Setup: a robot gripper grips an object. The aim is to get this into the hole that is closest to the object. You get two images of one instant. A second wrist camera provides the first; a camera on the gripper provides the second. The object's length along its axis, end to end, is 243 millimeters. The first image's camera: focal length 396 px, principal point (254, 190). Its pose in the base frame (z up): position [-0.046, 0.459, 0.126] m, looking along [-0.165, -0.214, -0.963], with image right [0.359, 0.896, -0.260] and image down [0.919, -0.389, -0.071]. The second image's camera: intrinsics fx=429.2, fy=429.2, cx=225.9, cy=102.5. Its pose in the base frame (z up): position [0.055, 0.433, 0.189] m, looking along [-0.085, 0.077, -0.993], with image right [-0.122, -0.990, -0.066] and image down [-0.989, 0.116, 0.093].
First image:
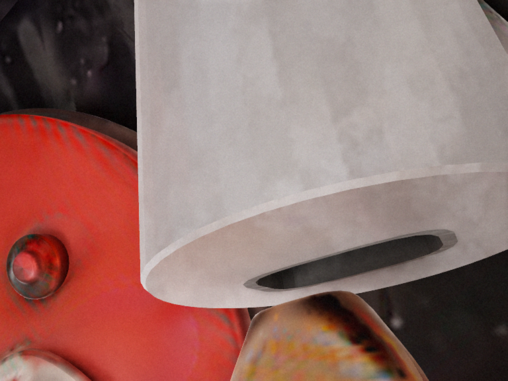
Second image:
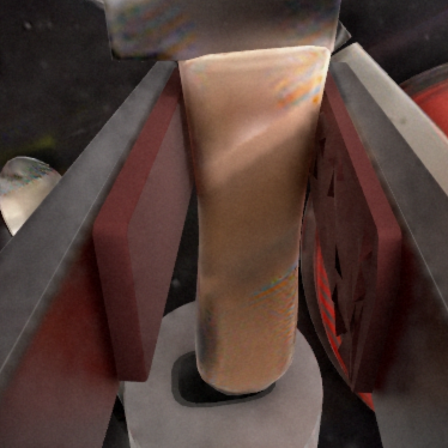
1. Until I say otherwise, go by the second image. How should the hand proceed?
Swing the object's tail end 14° further from the camera, pivoting on its leading end. Move the object 6.1 mm to the left and 2.9 mm further from the camera. Then guide it straight in.

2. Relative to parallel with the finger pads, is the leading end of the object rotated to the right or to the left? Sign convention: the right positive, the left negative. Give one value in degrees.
-1
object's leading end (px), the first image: (310, 308)
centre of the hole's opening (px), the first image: (345, 266)
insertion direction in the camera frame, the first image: [-0.14, -0.89, 0.42]
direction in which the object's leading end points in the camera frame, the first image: [-0.05, -0.78, 0.62]
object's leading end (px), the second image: (243, 370)
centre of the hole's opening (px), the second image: (223, 373)
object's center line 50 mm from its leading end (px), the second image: (244, 281)
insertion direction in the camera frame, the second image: [0.01, 0.92, 0.39]
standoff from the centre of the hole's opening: 5.6 mm
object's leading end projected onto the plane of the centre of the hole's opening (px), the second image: (243, 383)
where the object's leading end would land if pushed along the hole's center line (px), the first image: (303, 271)

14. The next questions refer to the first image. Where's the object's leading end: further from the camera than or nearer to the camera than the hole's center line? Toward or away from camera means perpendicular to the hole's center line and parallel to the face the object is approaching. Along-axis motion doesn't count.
nearer
